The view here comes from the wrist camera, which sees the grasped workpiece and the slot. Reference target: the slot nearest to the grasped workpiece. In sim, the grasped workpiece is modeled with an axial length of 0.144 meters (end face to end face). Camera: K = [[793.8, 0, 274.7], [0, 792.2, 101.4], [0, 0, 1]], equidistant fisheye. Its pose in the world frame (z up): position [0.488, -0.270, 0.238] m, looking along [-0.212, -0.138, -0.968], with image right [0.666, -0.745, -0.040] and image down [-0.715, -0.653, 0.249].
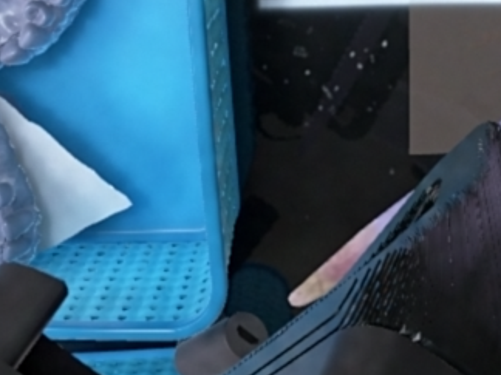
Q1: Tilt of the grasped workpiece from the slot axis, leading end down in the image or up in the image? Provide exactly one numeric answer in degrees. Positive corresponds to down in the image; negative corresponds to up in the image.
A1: 3
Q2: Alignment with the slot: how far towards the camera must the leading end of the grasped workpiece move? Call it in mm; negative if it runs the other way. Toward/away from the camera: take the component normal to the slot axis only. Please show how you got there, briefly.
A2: Leading end at (292, 303), slot at (247, 336)
Gap along the axis ≈ 22.8 mm
Pushed straight in, it lands at (245, 328)
Its miss has a component of 2.3 px farther from the camera
Scale that way ≈ 2.9 px/mm
Offset = 2.3 / 2.9 = 0.8 mm
Answer: 0.8
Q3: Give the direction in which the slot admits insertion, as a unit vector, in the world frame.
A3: [-0.86, 0.00, -0.51]
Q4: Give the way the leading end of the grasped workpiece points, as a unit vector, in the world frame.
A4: [-0.81, -0.11, -0.57]
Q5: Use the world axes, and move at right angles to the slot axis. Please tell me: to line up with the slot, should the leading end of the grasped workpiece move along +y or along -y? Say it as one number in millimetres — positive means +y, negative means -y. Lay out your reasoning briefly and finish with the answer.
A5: Move down in the image ≈ 2.2 mm, along [-0.25, -0.87, 0.42]
Move farther from the camera ≈ -0.8 mm, along [0.44, -0.49, -0.75]
y: 2.2 × -0.87 + -0.8 × -0.49 = -1.5 mm
Answer: -1.5
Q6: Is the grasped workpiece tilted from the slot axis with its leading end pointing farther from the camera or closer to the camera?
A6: farther
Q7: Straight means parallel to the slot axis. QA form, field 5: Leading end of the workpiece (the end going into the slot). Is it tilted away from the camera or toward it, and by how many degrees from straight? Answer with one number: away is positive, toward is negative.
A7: 7°
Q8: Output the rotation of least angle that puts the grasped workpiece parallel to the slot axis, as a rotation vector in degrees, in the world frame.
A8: [3, 4, -6]
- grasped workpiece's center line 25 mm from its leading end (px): (341, 269)
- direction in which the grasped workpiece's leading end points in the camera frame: [-0.44, 0.51, 0.74]
